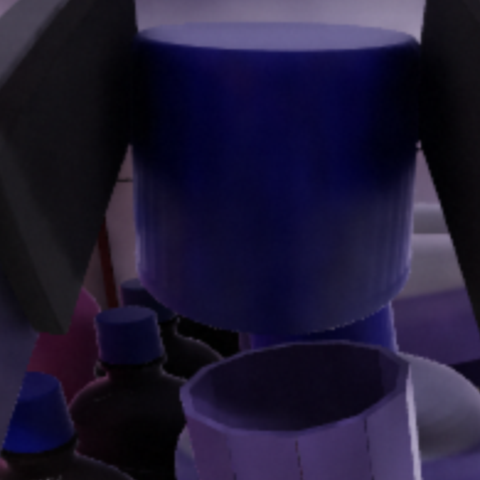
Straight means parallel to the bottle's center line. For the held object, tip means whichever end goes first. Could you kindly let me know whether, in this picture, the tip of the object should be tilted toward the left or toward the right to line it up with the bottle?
The tip should be tilted toward the right.
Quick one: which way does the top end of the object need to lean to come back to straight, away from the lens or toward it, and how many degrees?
Away from the lens, 16°
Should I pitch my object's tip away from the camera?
No.
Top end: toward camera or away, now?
toward
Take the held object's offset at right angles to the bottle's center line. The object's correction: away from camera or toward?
Toward the camera.
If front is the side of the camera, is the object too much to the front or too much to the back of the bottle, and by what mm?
Too much to the back, 3.2 mm.
